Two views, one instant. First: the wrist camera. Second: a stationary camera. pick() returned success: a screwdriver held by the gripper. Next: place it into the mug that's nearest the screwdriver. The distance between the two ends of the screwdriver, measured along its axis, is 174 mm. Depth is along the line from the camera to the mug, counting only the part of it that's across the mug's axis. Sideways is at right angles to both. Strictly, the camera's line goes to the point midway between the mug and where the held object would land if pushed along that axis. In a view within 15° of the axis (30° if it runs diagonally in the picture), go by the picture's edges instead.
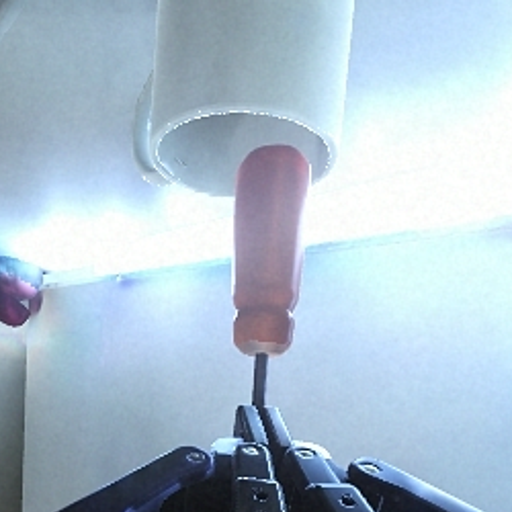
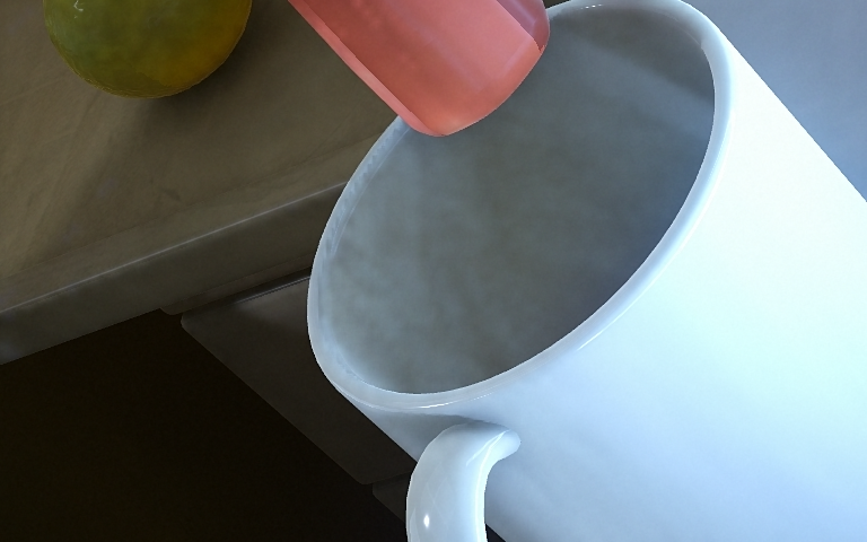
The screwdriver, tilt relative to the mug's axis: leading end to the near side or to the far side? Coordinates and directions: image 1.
Far side
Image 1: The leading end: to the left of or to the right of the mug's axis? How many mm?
Right, 15.2 mm
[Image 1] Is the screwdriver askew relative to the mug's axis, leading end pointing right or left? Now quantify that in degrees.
Left, 1°
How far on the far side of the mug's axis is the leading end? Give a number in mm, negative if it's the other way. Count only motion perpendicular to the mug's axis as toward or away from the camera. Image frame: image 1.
-16.7
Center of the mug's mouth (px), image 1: (241, 164)
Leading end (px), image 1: (273, 165)
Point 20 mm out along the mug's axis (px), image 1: (237, 206)
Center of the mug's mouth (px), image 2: (509, 191)
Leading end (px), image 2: (490, 75)
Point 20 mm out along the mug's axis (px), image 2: (441, 121)
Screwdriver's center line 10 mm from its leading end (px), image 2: (452, 38)
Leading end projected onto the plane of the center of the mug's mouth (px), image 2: (515, 102)
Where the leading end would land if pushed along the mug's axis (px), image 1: (275, 147)
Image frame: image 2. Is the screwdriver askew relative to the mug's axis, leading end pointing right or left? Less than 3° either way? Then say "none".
none
